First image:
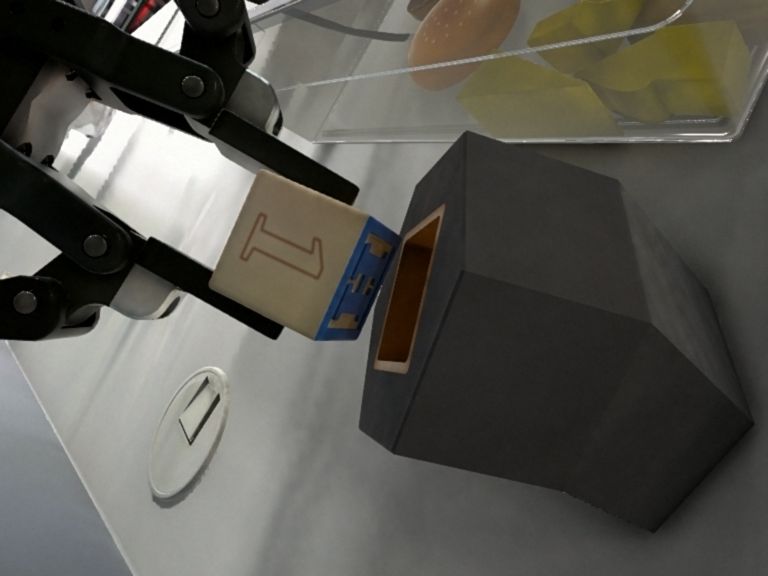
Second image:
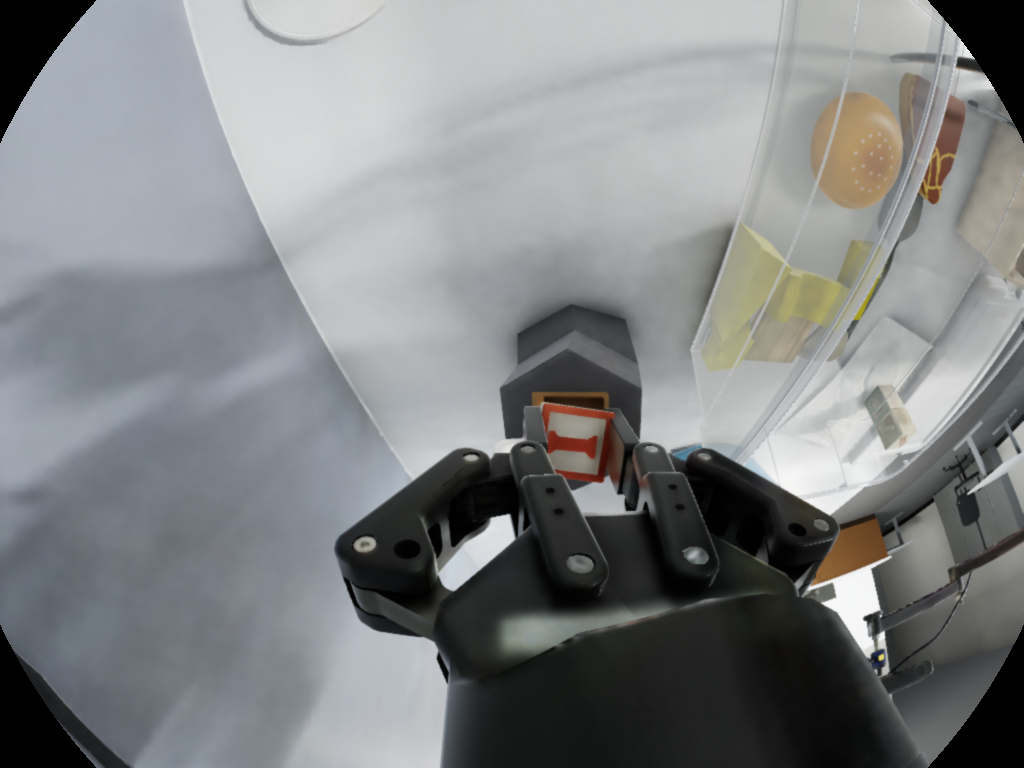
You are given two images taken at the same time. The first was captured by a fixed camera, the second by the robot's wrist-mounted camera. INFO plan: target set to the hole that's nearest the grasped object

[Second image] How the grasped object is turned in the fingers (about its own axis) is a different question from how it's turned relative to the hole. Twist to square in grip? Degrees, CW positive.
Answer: -7°

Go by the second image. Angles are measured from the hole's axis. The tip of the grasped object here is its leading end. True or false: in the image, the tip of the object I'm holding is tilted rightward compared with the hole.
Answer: False

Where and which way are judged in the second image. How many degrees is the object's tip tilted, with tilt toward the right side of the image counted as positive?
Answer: -7°

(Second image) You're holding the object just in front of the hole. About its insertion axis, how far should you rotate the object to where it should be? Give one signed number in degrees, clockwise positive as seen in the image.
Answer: -10°

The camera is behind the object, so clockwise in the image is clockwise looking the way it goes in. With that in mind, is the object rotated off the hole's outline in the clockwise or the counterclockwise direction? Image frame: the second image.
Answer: It's rotated off in the clockwise direction.

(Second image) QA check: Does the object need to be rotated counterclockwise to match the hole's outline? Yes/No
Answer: Yes

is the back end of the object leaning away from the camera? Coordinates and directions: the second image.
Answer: no
